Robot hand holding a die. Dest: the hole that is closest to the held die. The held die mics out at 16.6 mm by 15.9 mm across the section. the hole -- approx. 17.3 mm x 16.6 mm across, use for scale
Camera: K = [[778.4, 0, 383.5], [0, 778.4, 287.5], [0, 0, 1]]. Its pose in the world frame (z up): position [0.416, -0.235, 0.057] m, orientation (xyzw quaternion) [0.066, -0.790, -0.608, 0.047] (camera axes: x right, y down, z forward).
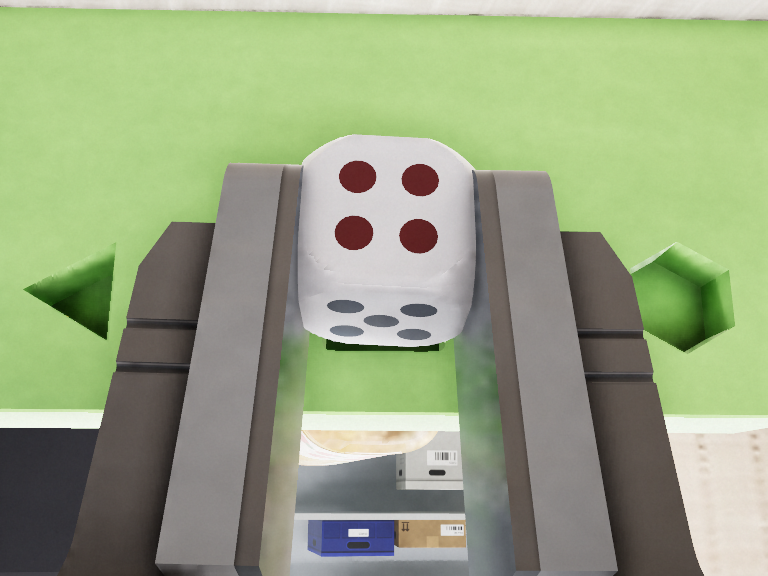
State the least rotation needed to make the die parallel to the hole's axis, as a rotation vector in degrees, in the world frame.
[-8, -1, 0]
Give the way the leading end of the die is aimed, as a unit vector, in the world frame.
[-0.13, 0.98, 0.14]
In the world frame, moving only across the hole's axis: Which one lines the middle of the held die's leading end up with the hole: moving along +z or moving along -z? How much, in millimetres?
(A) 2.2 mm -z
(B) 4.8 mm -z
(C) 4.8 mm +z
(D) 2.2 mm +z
B
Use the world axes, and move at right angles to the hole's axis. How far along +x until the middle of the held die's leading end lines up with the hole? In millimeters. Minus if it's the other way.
-0.7
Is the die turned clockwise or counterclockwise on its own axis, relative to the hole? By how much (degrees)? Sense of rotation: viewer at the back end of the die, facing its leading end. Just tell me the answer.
2.4° clockwise
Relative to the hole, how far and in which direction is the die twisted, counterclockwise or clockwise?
It's twisted 2.4° clockwise.
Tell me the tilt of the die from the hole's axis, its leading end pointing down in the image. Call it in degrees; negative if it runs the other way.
7.8
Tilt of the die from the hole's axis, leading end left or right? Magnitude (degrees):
0.5° left
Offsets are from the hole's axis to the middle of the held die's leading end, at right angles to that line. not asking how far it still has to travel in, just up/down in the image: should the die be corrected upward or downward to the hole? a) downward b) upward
b
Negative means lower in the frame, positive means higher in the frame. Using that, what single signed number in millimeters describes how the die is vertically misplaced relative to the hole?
-4.8 mm
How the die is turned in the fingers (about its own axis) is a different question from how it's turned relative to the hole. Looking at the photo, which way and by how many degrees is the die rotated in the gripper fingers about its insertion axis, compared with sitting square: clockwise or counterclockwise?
clockwise, 1.8°
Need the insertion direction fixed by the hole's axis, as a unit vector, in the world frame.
[-0.14, 0.99, 0.00]
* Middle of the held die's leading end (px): (382, 279)
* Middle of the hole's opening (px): (384, 293)
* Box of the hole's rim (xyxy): [321, 237, 445, 351]
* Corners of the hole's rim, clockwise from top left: (324, 237), (444, 238), (445, 351), (321, 350)
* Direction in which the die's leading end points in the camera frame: [-0.03, 0.38, 0.92]
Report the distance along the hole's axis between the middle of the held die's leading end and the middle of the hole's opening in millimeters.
Unclear when looking along the axis: probably 20 to 32 mm. A look from the side would help.
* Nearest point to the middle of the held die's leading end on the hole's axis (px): (389, 237)
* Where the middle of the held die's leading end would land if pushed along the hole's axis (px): (379, 326)
